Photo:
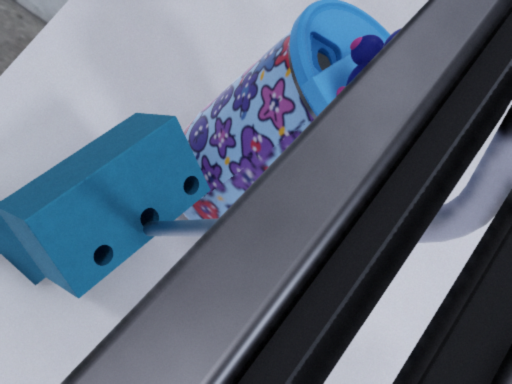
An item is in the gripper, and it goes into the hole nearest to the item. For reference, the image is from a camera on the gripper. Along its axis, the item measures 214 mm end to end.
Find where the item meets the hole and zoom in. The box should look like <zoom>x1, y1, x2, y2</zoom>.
<zoom>90, 170, 190, 270</zoom>
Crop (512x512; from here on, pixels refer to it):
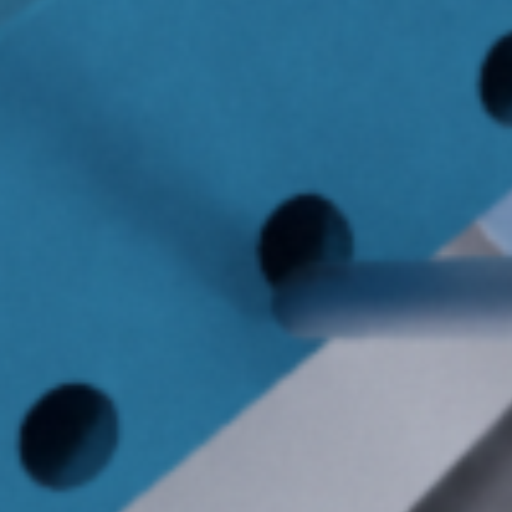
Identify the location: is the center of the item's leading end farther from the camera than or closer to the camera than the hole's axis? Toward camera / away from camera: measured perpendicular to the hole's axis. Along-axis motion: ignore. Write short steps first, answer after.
Leading end at (306, 301), hole at (306, 248)
Gap along the axis ≈ 5.1 mm
Pushed straight in, it lands at (272, 289)
Its miss has a component of 16.9 px closer to the camera
Scale that way ≈ 10.33 px/mm
Offset = 16.9 / 10.33 = 1.6 mm
Answer: Closer
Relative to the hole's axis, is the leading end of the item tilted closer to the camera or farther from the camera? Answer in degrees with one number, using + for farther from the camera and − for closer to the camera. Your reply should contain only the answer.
19
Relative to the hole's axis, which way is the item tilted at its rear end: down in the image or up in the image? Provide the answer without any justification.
Up
